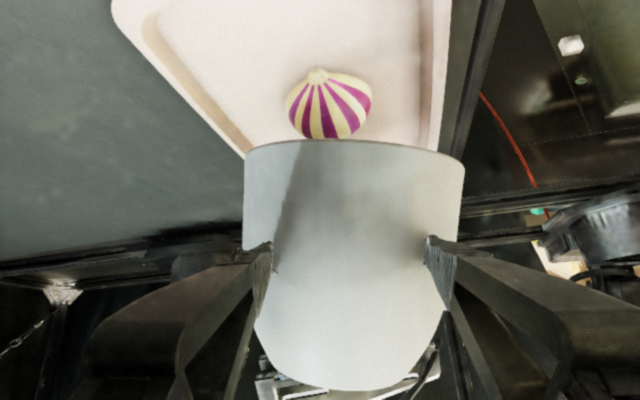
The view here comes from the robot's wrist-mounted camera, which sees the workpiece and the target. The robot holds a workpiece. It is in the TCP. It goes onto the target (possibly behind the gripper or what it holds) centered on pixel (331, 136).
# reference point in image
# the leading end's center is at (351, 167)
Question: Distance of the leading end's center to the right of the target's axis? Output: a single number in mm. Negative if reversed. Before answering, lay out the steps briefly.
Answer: Leading end at (351, 167), target at (331, 136)
Gap along the axis ≈ 23.1 mm
Pushed straight on, it lands at (347, 134)
Its miss has a component of 16.9 px to the right
Scale that way ≈ 1.61 px/mm
Offset = 16.9 / 1.61 = 10.5 mm
=> 10.5
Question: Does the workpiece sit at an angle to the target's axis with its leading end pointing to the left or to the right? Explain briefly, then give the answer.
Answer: Leading end at (351, 167)
50 mm back along its center line: (345, 251)
If it were straight, that would be at (360, 249)
The difference has a component of 14.8 px to the left
At about 1.79 px/mm, that's 14.8 / 1.79 = 8.3 mm
Its tail end leans asin(8.3 / 50) = 10° that way, so its leading end points to the right
=> right
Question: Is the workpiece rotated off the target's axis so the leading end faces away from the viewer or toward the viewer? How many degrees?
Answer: toward, 16°
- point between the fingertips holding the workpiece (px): (348, 247)
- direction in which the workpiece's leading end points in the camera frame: [0.08, -0.99, 0.12]
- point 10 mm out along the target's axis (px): (332, 150)
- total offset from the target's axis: 10.5 mm
